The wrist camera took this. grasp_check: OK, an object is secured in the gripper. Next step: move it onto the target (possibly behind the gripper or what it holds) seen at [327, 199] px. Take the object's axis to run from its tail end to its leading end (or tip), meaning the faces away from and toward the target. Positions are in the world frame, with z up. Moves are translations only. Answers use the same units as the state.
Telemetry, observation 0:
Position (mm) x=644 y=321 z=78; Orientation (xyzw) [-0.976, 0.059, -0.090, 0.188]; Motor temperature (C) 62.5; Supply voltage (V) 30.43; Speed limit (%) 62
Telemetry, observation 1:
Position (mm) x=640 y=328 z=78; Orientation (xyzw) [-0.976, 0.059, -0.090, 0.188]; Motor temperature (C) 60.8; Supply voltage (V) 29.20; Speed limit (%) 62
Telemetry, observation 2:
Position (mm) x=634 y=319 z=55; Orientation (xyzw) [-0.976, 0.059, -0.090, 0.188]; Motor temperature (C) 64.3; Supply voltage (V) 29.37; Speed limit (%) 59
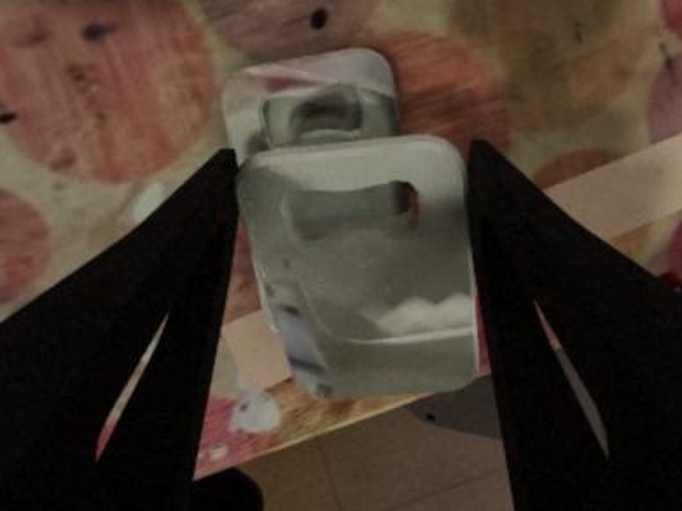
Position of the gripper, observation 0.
x=644 y=321 z=78

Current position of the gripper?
x=634 y=319 z=55

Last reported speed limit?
59%

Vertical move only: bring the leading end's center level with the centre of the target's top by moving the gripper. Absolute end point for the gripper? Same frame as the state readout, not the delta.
x=634 y=319 z=24
